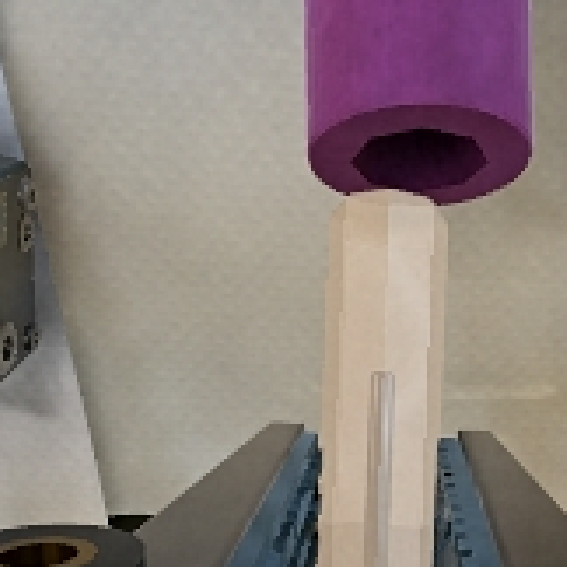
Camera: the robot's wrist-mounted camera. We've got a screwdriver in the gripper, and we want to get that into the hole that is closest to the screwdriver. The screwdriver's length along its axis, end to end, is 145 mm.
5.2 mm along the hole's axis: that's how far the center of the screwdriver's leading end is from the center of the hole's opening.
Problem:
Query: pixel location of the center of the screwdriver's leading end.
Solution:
(389, 210)

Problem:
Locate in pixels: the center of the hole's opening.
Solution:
(419, 162)

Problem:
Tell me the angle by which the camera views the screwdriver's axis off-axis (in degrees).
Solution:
67°

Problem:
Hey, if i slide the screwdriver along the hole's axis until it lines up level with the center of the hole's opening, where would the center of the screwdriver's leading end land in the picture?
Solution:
(388, 171)

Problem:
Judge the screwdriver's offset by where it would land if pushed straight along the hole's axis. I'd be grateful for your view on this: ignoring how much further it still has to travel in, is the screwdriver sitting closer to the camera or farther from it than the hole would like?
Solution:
farther

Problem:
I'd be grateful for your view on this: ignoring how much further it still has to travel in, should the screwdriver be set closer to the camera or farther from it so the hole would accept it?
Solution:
closer

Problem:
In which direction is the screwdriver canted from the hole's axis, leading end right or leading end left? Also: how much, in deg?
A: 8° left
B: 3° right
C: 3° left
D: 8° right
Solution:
B

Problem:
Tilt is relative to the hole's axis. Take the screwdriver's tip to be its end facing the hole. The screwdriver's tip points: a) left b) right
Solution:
b

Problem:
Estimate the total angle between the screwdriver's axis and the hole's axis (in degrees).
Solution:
4°
